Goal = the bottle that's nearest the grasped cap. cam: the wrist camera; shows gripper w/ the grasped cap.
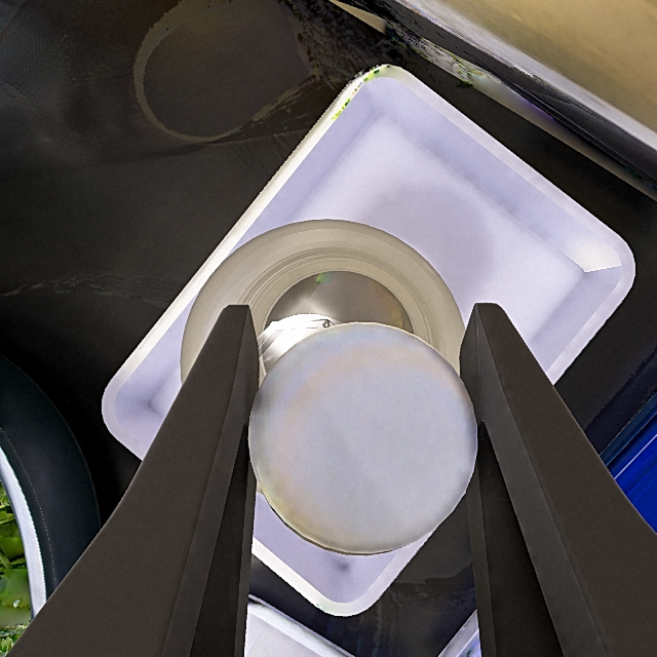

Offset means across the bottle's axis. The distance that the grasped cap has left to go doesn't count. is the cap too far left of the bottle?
no
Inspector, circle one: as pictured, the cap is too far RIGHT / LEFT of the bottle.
Right
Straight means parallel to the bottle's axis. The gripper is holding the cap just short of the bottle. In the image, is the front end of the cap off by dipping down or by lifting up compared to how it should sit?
down
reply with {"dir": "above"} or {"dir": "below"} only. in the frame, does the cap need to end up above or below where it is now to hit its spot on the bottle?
{"dir": "above"}
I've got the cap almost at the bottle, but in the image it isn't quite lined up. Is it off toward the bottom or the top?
bottom
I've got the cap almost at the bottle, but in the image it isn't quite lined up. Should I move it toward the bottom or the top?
top
